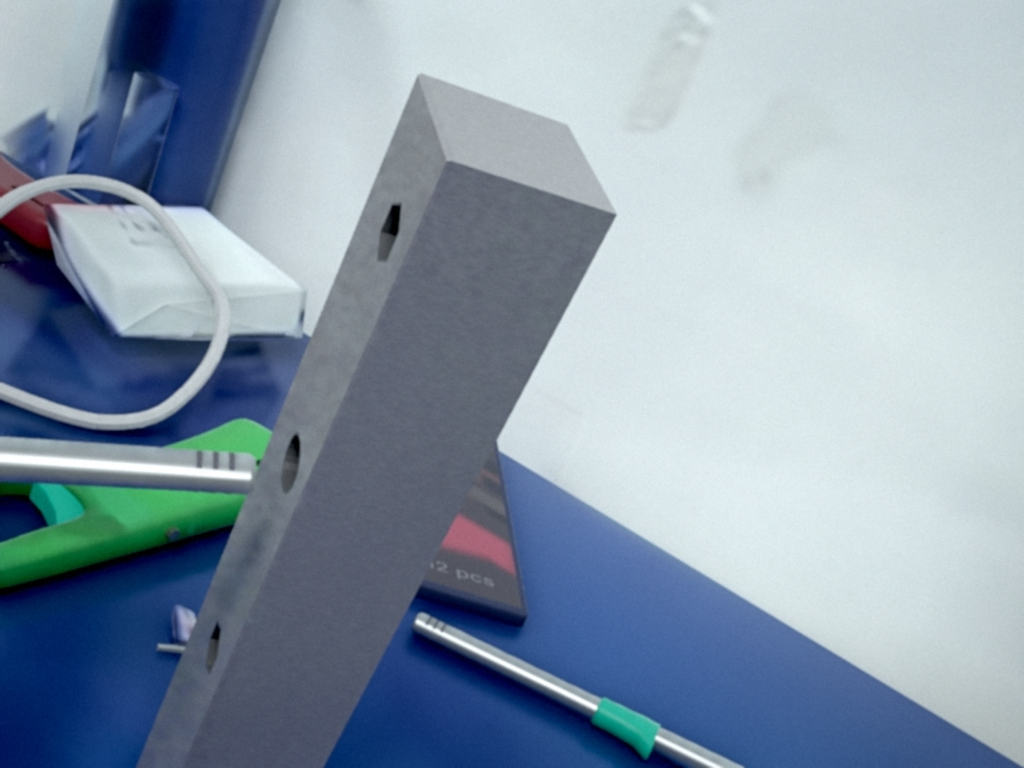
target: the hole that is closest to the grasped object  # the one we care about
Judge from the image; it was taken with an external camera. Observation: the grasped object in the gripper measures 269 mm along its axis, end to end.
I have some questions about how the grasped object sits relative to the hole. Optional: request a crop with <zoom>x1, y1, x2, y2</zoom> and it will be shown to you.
<zoom>110, 310, 390, 590</zoom>
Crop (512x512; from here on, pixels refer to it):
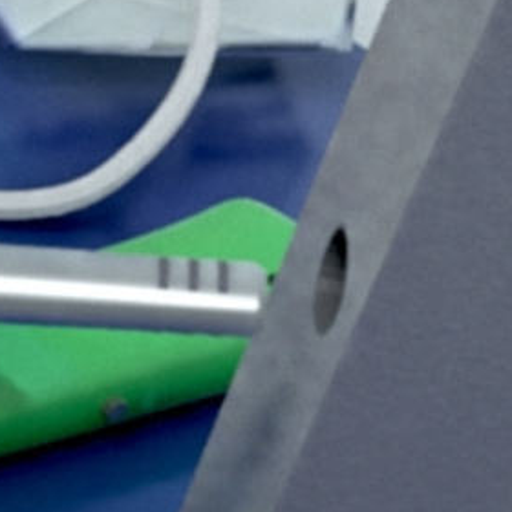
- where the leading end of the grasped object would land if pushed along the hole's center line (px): (328, 314)
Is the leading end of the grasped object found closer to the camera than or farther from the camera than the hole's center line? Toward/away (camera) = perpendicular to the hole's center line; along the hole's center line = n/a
closer
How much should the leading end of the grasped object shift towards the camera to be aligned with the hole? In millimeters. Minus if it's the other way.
-1.6
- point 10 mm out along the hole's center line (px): (227, 260)
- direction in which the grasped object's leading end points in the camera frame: [0.94, 0.07, 0.35]
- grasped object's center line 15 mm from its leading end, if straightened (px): (101, 270)
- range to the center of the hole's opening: 20.6 cm
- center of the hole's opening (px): (331, 281)
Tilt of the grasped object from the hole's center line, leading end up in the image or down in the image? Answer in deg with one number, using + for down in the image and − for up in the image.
-8.7
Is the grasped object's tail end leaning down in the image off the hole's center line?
yes
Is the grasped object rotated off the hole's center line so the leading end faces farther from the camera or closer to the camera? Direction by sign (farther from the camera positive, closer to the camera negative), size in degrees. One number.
-3.5
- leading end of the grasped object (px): (264, 302)
